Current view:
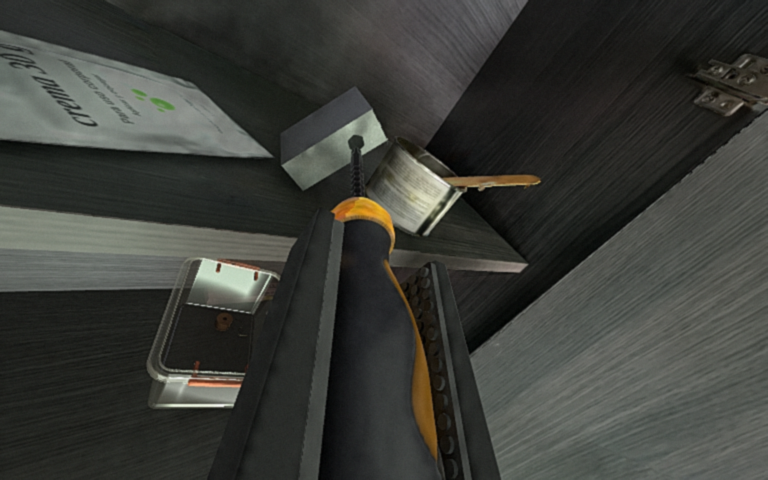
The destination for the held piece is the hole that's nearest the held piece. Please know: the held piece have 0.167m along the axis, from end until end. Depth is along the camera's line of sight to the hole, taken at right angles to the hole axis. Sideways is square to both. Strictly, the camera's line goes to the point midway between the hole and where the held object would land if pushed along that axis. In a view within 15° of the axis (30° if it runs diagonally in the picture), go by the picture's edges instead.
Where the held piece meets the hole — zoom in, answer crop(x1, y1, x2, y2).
crop(300, 100, 400, 200)
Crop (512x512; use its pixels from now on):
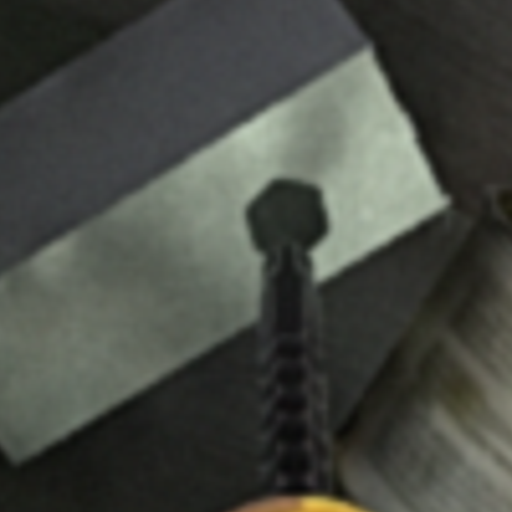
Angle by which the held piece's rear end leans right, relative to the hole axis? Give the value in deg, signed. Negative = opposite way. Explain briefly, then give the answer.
Leading end at [287, 243]
30 mm back along its center line: [292, 380]
If it were straight, that would be at [348, 371]
The difference has a component of 54.1 px left
At about 10.61 px/mm, that's 54.1 / 10.61 = 5.1 mm
Its rear end leans asin(5.1 / 30) = 10° that way, so its leading end points right
=> -10
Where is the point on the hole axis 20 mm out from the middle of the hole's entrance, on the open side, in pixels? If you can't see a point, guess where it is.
[325, 298]
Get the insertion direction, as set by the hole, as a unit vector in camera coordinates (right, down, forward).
[-0.26, -0.63, 0.73]
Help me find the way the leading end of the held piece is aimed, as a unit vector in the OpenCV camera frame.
[-0.08, -0.66, 0.74]
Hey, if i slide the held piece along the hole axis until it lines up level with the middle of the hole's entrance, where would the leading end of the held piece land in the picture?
[279, 227]
